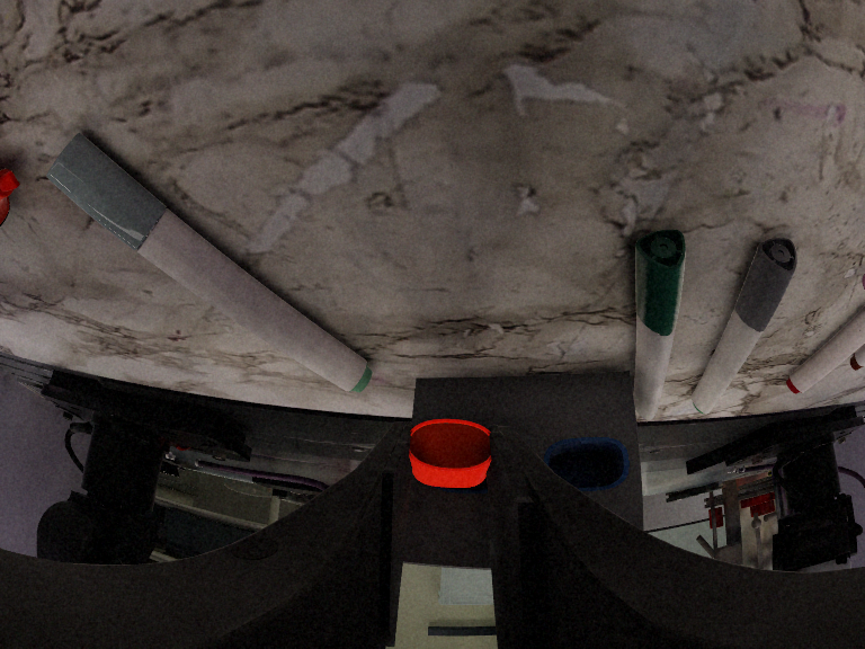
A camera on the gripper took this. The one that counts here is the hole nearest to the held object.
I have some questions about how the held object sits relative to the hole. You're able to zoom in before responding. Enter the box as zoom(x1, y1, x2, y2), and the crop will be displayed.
zoom(350, 390, 550, 590)
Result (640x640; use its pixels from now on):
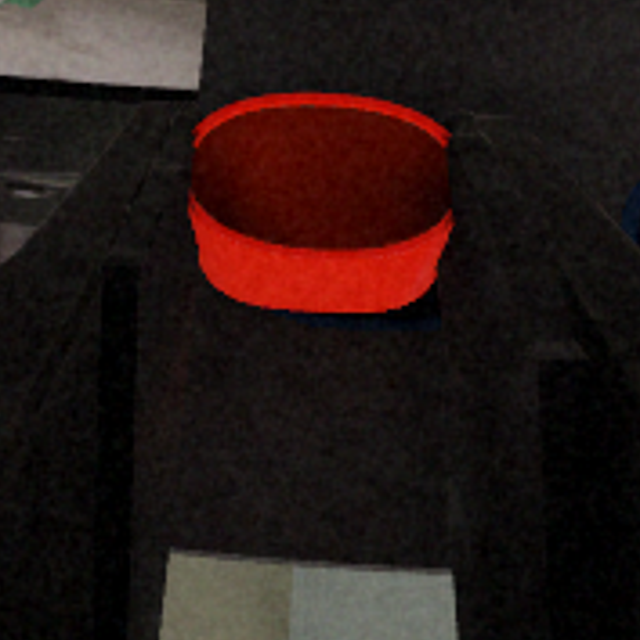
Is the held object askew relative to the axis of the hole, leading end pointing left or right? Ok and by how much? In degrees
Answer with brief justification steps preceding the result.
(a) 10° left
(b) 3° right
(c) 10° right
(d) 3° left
Leading end at (319, 238)
30 mm back along its center line: (323, 176)
If it were straight, that would be at (262, 177)
The difference has a component of 59.6 px right
At about 11.28 px/mm, that's 59.6 / 11.28 = 5.3 mm
Its back end leans asin(5.3 / 30) = 10° that way, so its leading end points left
=> a
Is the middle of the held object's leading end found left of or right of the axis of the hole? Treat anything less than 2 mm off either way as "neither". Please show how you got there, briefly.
Leading end at (319, 238), hole at (379, 244)
Gap along the axis ≈ 3.5 mm
Pushed straight in, it lands at (325, 244)
Its miss has a component of 54.6 px left
Scale that way ≈ 8.85 px/mm
Offset = 54.6 / 8.85 = 6.2 mm
=> Left
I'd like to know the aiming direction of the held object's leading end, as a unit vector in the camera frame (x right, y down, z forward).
[0.03, 0.52, 0.85]
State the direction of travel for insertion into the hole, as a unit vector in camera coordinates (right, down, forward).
[0.21, 0.51, 0.83]
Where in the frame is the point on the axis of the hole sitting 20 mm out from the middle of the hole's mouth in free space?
(354, 209)
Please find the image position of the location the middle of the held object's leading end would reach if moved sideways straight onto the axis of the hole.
(375, 239)
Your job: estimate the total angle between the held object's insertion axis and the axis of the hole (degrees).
10°
